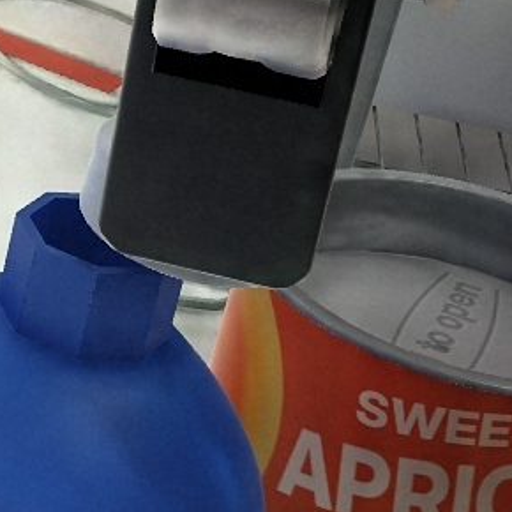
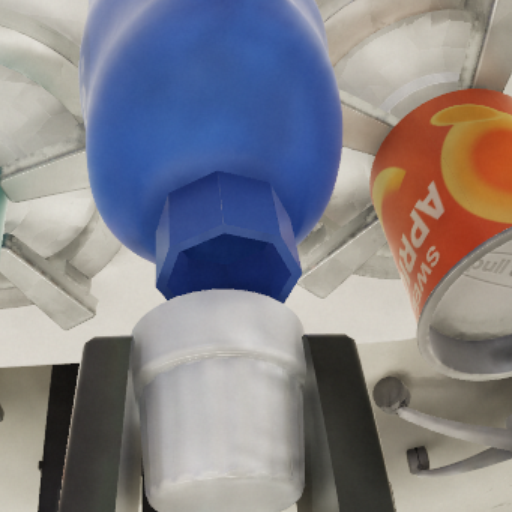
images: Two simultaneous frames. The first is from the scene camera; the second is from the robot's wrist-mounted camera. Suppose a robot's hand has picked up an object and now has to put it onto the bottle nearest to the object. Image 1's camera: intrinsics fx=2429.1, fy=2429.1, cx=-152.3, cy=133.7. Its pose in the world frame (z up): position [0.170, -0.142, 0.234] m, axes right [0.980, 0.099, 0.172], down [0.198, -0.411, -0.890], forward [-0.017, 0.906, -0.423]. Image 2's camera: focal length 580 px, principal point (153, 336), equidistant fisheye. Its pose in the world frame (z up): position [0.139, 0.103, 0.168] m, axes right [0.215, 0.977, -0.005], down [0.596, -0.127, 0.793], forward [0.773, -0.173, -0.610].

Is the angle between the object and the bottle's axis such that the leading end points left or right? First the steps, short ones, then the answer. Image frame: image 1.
Leading end at (187, 230)
10 mm back along its center line: (212, 150)
If it were straight, that would be at (208, 149)
The difference has a component of 4.0 px right
At about 9.42 px/mm, that's 4.0 / 9.42 = 0.4 mm
Its rear end leans asin(0.4 / 10) = 2° that way, so its leading end points left
So: left
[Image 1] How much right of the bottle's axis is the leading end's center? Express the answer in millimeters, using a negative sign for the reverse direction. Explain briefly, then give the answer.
Leading end at (187, 230), bottle at (104, 231)
Gap along the axis ≈ 3.6 mm
Pushed straight on, it lands at (179, 259)
Its miss has a component of 80.1 px right
Scale that way ≈ 9.15 px/mm
Offset = 80.1 / 9.15 = 8.8 mm
So: 8.8
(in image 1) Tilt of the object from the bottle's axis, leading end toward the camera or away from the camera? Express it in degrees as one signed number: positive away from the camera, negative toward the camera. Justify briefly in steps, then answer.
If it were straight, the object would be seen about 65° from end-on
It's seen about 64° from end-on
Its rear end leans 65 - 64 = 1° toward the camera, so its leading end points away from the camera
So: 1
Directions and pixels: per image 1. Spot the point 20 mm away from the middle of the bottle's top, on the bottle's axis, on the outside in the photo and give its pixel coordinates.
(144, 69)
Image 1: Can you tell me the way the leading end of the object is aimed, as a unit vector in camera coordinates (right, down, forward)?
[-0.21, 0.87, 0.44]
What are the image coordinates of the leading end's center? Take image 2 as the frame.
(217, 342)
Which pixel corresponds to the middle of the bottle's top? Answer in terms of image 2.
(229, 280)
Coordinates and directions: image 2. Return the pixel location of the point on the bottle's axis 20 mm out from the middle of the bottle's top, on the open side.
(242, 411)
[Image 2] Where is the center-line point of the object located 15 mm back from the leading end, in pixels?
(222, 440)
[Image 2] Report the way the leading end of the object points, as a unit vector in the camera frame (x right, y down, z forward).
[0.01, -0.82, 0.57]
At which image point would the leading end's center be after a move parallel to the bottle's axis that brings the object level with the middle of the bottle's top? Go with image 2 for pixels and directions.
(215, 322)
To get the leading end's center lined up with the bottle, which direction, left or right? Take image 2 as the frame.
right
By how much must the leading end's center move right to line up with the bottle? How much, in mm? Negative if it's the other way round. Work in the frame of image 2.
2.5
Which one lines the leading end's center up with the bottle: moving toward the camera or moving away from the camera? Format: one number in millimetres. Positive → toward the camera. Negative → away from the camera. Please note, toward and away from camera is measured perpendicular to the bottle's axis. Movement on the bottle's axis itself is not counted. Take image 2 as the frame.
8.6
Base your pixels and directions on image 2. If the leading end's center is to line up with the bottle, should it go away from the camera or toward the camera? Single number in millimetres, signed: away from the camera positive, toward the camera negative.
-8.6
